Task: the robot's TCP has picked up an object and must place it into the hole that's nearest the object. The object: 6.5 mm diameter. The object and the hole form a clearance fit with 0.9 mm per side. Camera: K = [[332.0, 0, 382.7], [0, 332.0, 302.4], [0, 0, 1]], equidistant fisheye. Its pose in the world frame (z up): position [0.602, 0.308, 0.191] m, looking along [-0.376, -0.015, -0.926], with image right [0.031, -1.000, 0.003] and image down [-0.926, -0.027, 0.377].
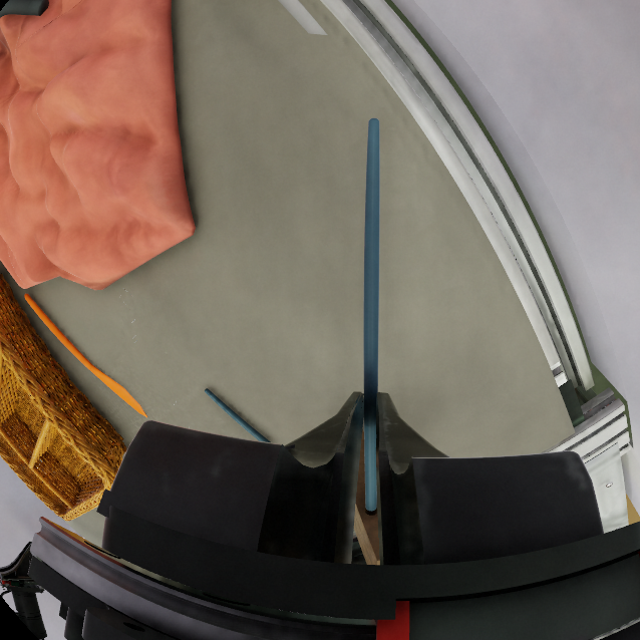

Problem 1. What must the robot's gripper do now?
It's lined up and straight, so push it straight in.

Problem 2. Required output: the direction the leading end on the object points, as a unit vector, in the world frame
[-1.00, -0.01, 0.03]

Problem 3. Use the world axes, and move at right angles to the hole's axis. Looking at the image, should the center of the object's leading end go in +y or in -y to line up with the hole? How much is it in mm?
0 mm

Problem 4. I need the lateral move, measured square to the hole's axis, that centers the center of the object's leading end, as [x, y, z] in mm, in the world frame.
[0.0, -0.2, 0.0]

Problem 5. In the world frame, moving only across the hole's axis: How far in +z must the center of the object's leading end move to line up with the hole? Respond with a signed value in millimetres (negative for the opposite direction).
0

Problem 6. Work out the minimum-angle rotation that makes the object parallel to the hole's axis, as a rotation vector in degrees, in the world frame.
[0, -1, -1]
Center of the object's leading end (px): (371, 507)
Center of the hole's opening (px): (371, 509)
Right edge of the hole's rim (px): (378, 509)
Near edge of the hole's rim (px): (371, 515)
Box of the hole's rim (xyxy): [364, 504, 378, 515]
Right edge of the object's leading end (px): (376, 507)
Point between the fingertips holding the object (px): (371, 391)
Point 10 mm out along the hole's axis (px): (371, 501)
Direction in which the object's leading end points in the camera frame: [-0.02, 0.94, 0.35]
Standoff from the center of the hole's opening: 3 mm
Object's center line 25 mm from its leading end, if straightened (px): (371, 483)
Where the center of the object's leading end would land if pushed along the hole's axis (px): (371, 509)
